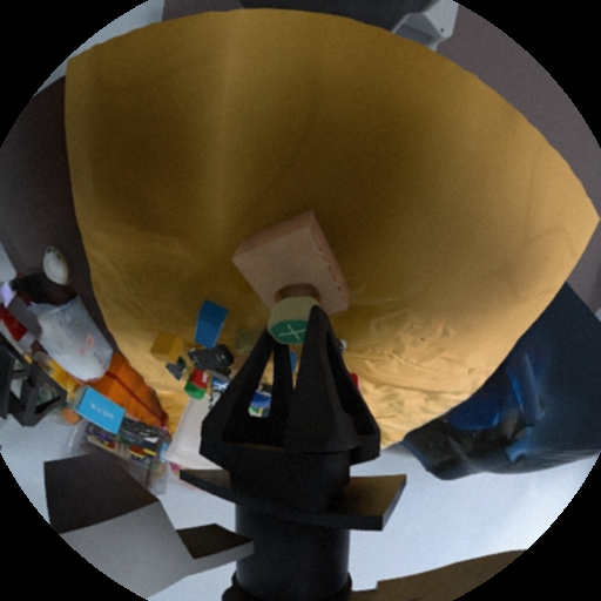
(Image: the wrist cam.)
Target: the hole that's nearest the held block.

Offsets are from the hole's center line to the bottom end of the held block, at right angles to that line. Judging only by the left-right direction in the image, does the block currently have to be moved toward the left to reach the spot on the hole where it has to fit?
Yes
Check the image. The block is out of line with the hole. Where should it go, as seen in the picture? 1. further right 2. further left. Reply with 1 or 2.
2
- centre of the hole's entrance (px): (297, 298)
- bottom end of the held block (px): (297, 311)
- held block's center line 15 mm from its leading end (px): (293, 330)
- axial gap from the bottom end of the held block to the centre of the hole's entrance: 15 mm
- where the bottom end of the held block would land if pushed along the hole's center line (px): (300, 295)
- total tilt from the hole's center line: 2 degrees
